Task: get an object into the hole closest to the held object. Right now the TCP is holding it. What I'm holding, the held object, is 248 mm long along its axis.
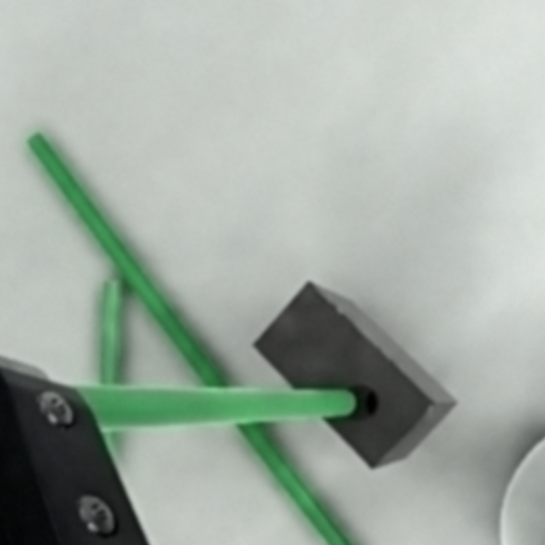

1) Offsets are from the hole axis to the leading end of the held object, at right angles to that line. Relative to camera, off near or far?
Far
